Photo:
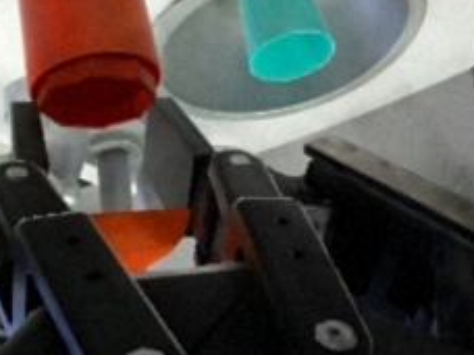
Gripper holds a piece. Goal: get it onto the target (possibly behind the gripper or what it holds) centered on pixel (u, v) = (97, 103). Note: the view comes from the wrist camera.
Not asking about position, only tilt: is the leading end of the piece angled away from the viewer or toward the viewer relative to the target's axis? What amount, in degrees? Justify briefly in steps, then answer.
Leading end at (112, 213)
10 mm back along its center line: (113, 256)
If it were straight, that would be at (115, 255)
The difference has a component of 2.8 px away from the viewer
At about 1.07 px/mm, that's 2.8 / 1.07 = 2.6 mm
Its tail end leans asin(2.6 / 10) = 15° that way, so its leading end points toward the viewer
Final answer: toward, 15°
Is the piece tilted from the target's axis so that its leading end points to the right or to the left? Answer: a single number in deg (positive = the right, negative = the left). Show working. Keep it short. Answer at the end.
Leading end at (112, 213)
10 mm back along its center line: (113, 256)
If it were straight, that would be at (115, 255)
The difference has a component of 1.7 px to the left
At about 4.47 px/mm, that's 1.7 / 4.47 = 0.4 mm
Its tail end leans asin(0.4 / 10) = 2° that way, so its leading end points to the right
Final answer: 2
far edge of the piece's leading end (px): (113, 216)
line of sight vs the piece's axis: 87°
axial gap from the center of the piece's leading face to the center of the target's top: 28.4 mm
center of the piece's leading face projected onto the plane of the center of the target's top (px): (104, 104)
